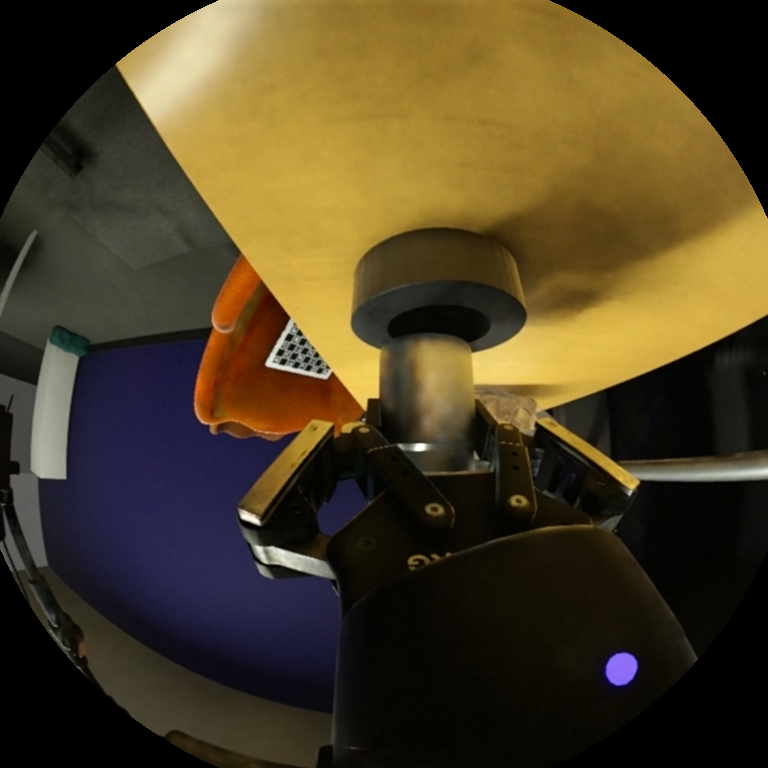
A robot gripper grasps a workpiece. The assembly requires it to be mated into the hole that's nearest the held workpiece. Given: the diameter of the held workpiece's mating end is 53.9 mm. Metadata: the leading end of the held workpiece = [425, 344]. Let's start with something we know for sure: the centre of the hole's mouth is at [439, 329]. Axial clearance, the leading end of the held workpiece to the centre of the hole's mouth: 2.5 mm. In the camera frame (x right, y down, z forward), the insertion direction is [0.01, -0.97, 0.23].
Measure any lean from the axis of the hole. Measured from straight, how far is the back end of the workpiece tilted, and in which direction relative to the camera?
5°, away from the camera

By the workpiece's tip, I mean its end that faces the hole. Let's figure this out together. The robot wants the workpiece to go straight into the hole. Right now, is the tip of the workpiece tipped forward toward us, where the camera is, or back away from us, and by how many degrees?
Forward toward us, 5 degrees.

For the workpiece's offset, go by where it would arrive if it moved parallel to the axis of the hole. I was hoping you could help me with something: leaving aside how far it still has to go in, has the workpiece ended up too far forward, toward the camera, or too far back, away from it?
back

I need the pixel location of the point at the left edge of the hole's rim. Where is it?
[387, 332]

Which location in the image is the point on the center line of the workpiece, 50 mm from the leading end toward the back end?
[427, 431]

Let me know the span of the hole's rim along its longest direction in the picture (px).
104 px

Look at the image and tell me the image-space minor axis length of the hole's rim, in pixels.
43 px

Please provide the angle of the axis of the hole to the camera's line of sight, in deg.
66°

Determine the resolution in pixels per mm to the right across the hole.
1.9

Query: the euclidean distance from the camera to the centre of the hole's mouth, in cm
15.6 cm

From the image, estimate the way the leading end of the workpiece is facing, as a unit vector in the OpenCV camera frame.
[0.00, -0.99, 0.14]

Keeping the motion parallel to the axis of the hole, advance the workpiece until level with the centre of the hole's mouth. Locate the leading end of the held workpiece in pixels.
[425, 340]

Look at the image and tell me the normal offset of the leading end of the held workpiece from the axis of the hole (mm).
17 mm

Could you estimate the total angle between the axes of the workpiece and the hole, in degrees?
5°
